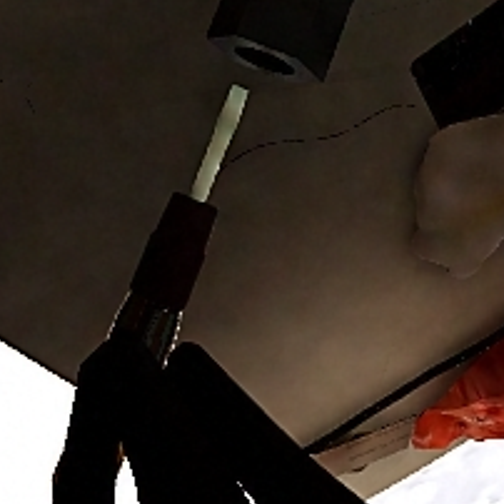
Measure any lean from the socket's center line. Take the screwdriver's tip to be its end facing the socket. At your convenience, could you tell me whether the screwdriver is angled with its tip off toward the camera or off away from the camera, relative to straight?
Toward
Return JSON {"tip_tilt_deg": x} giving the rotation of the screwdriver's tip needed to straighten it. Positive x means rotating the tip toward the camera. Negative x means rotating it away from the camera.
{"tip_tilt_deg": -4}
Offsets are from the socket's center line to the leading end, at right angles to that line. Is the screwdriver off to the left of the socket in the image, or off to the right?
It's off to the left.
